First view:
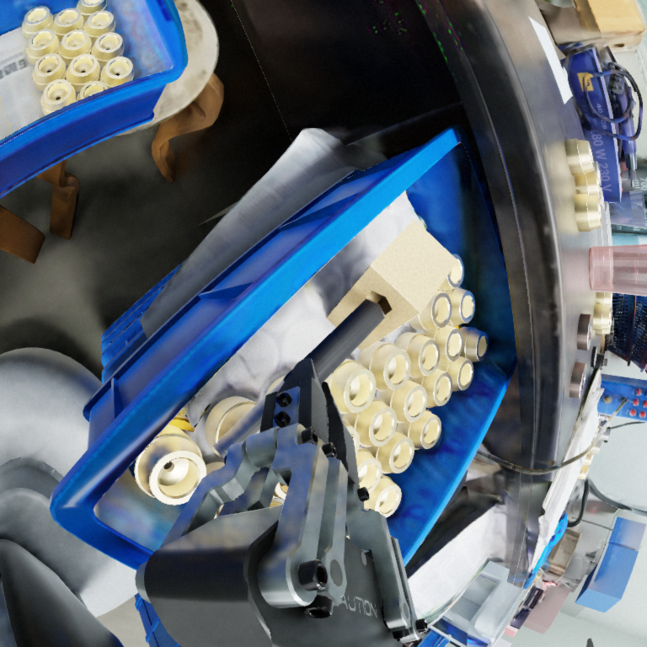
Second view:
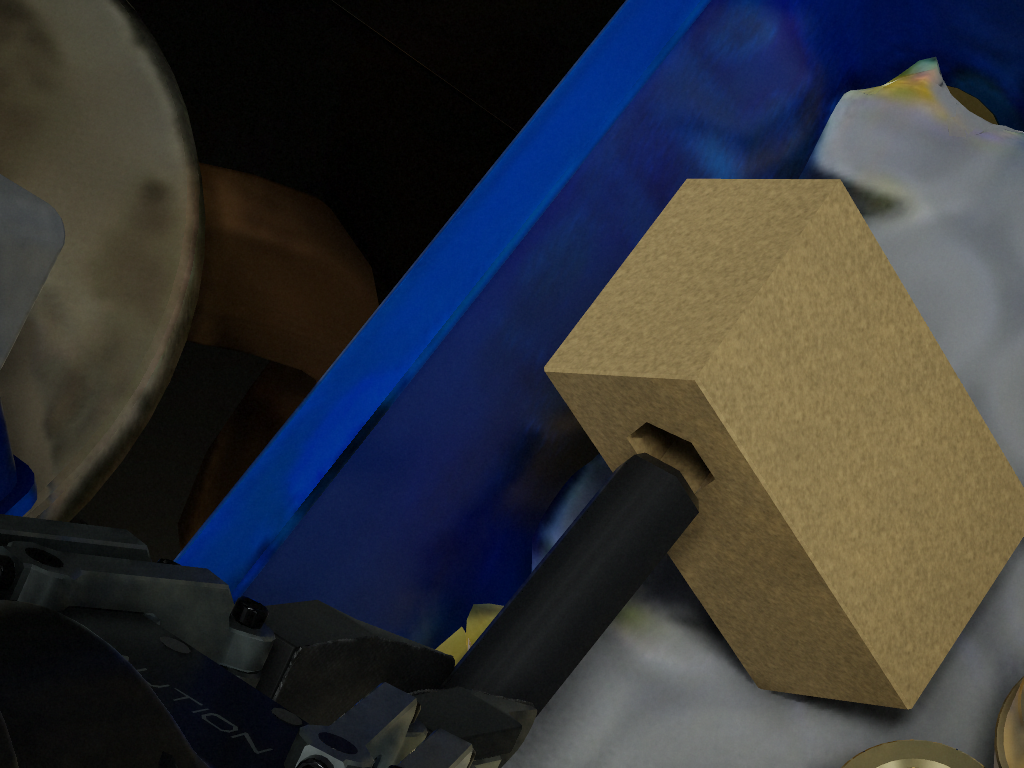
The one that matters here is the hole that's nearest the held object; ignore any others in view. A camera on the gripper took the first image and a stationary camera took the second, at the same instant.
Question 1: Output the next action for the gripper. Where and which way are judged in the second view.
Swing the held object's rear end 2.8° right and 2.5° closer to the camera, pivoting on its leading end. Move the held object 1.5 mm left and 0.7 mm closer to the camera. Then guide it straight in.
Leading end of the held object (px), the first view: (374, 309)
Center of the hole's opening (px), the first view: (378, 303)
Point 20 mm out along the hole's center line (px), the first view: (358, 326)
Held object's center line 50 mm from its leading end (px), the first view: (313, 369)
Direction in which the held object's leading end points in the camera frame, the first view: [0.66, -0.62, 0.42]
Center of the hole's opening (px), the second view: (670, 458)
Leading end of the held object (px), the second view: (664, 481)
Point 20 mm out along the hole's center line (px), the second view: (609, 542)
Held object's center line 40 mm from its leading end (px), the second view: (528, 650)
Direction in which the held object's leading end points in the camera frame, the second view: [0.58, -0.69, 0.43]
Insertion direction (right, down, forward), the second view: [0.53, -0.70, 0.47]
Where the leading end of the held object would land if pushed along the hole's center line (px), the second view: (676, 465)
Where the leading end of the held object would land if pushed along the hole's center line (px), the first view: (378, 304)
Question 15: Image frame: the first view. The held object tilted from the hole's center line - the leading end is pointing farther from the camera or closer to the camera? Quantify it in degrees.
Farther, 0.9°
